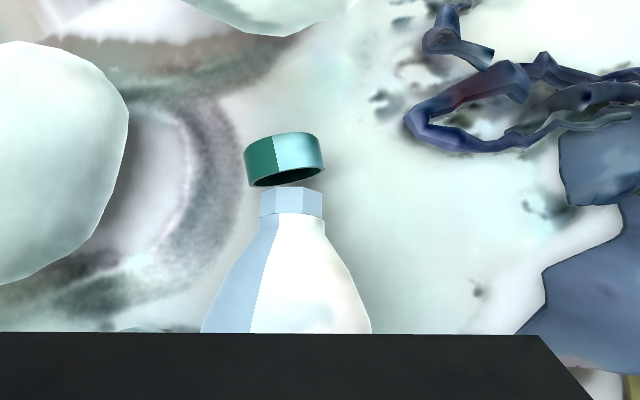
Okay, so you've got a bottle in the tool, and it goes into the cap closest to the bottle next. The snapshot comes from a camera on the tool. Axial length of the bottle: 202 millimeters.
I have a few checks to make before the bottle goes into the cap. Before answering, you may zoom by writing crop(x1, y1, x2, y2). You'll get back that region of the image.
crop(190, 140, 410, 360)
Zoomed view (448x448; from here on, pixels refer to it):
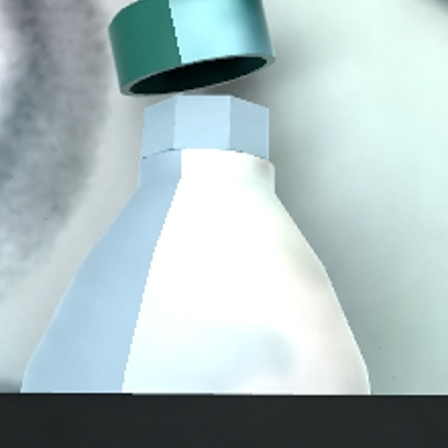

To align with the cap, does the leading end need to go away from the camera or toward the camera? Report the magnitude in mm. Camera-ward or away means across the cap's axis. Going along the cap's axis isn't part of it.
Can't tell exactly from this view: somewhere between 7.0 mm toward and 4.0 mm away. I'd look again from closer, or from another side.

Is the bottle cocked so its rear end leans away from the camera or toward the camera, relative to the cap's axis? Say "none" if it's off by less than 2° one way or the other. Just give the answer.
toward

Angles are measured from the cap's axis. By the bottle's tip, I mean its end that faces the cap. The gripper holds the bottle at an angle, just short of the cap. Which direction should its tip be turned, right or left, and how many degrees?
Left, 13.6 degrees

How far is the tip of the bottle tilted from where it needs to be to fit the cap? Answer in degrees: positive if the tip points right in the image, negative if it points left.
+13.6°

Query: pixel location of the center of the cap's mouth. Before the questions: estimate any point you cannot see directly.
[199, 76]

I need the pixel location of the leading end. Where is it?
[208, 116]

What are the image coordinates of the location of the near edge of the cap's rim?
[196, 62]

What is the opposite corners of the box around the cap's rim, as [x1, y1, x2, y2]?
[129, 56, 266, 94]

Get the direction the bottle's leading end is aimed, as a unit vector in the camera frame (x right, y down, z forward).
[0.00, -0.95, 0.32]

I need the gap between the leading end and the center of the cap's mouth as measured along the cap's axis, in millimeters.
8.4 mm

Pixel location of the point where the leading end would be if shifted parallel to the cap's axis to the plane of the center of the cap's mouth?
[200, 80]

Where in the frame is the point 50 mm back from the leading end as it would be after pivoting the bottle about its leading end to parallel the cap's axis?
[258, 340]
